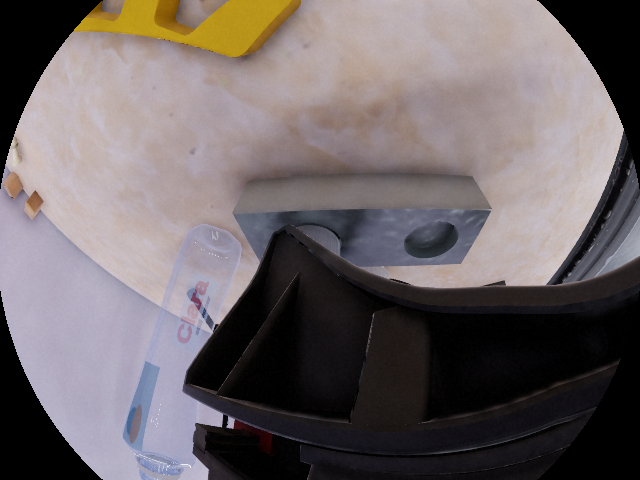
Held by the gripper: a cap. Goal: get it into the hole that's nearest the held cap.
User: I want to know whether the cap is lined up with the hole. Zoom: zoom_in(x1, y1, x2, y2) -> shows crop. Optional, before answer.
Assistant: zoom_in(250, 180, 370, 300)
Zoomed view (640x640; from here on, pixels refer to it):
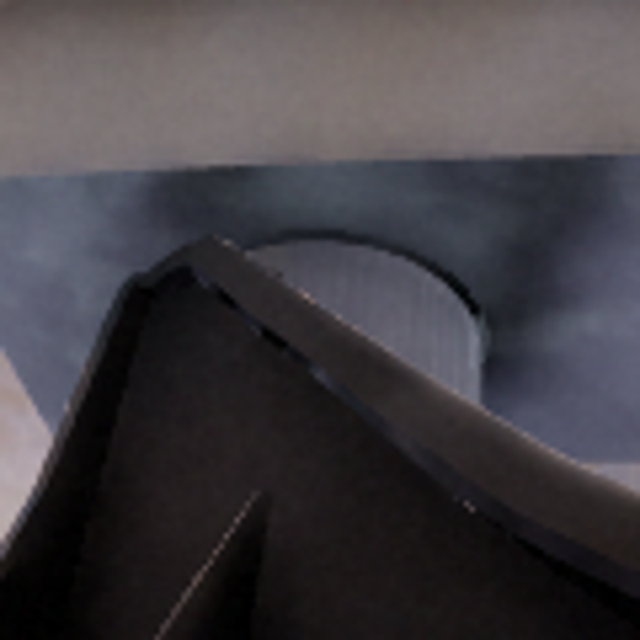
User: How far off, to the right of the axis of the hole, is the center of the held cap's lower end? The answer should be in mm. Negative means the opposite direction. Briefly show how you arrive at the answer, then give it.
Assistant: Leading end at (324, 352), hole at (330, 337)
Gap along the axis ≈ 1.8 mm
Pushed straight in, it lands at (326, 338)
Its miss has a component of 3.4 px to the left
Scale that way ≈ 10.05 px/mm
Offset = 3.4 / 10.05 = 0.3 mm
So: -0.3
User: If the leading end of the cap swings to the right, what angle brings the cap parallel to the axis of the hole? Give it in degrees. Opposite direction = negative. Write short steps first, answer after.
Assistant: Leading end at (324, 352)
10 mm back along its center line: (318, 433)
If it were straight, that would be at (313, 437)
The difference has a component of 4.7 px to the right
At about 10.69 px/mm, that's 4.7 / 10.69 = 0.4 mm
Its back end leans asin(0.4 / 10) = 2° that way, so its leading end points to the left
So: 2
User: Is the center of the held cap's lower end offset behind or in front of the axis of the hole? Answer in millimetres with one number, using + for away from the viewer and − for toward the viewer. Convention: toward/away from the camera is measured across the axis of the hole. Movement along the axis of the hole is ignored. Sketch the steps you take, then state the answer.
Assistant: Leading end at (324, 352), hole at (330, 337)
Gap along the axis ≈ 1.8 mm
Pushed straight in, it lands at (326, 338)
Its miss has a component of 1.6 px away from the viewer
Scale that way ≈ 6.11 px/mm
Offset = 1.6 / 6.11 = 0.3 mm
So: 0.3
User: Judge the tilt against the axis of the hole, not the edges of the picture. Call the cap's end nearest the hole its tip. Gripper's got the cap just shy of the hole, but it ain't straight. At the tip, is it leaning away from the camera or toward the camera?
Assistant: Away
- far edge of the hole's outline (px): (318, 422)
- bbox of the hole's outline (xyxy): [175, 229, 487, 425]
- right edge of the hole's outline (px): (485, 358)
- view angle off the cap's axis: 50°
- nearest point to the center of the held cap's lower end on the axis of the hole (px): (328, 351)
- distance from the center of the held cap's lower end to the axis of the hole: 0.4 mm
